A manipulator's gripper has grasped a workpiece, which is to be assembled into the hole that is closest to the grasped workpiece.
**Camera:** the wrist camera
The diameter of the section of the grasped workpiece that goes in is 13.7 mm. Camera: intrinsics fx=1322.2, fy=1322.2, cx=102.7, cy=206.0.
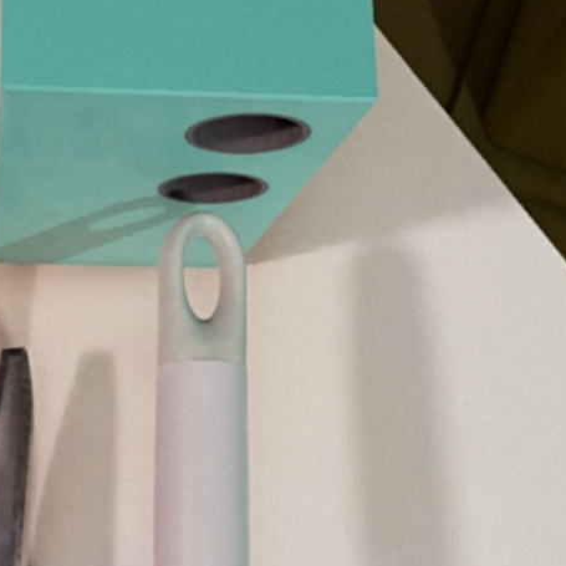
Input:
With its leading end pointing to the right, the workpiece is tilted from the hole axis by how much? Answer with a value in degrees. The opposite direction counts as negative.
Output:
+1
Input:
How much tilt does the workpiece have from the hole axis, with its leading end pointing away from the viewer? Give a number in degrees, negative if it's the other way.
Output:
+4
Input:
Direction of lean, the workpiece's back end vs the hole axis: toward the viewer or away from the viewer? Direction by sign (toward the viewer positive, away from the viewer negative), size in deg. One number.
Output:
+4
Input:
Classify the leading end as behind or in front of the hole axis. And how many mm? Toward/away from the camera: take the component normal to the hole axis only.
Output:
0 mm
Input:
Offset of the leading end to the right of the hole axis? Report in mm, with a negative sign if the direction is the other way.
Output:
-2
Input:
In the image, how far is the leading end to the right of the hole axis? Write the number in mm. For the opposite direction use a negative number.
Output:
-2
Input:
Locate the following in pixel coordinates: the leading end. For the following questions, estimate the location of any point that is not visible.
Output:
(201, 212)
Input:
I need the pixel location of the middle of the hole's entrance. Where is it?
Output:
(212, 188)
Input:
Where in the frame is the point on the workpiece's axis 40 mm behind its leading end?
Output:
(202, 473)
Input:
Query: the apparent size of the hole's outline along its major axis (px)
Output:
99 px
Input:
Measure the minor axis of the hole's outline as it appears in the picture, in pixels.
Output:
28 px
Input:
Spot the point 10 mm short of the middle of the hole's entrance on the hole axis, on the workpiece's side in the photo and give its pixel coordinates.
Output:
(214, 251)
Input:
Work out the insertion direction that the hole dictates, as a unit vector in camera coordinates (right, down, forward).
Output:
[0.00, -0.96, 0.27]
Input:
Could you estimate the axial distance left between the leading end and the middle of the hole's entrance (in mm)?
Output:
4 mm
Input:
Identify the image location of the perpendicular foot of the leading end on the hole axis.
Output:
(213, 211)
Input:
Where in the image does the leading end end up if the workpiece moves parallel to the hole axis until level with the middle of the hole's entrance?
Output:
(201, 189)
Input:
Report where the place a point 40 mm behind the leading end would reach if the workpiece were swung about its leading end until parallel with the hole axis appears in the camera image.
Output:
(207, 475)
